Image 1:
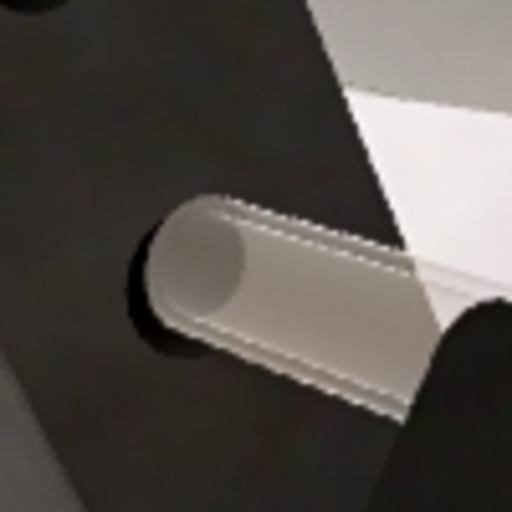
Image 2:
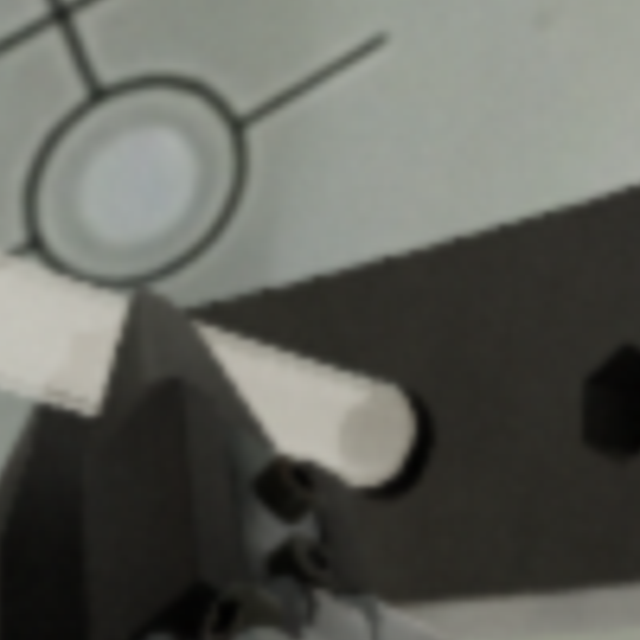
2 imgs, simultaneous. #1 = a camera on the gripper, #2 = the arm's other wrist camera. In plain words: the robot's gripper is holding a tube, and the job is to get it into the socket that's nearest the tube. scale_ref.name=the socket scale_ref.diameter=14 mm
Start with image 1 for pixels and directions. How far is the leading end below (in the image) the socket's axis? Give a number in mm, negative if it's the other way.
-2

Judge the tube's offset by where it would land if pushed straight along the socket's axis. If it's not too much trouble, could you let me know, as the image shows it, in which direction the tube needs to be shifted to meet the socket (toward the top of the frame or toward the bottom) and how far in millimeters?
Toward the bottom of the frame, 2 mm

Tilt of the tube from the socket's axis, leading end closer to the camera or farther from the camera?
closer

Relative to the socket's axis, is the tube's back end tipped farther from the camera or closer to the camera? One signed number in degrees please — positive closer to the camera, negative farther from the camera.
-5
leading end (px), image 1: (203, 265)
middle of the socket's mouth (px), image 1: (189, 286)
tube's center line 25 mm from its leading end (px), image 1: (388, 330)
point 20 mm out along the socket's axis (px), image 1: (321, 307)
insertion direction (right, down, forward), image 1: [-0.64, -0.03, 0.77]
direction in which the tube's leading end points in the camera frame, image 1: [-0.68, -0.16, 0.72]
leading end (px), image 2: (370, 435)
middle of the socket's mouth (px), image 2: (392, 445)
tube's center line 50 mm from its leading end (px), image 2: (63, 341)
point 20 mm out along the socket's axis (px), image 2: (263, 415)
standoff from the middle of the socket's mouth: 2 mm
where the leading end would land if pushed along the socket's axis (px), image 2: (382, 437)
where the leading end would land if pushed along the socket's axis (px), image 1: (191, 263)
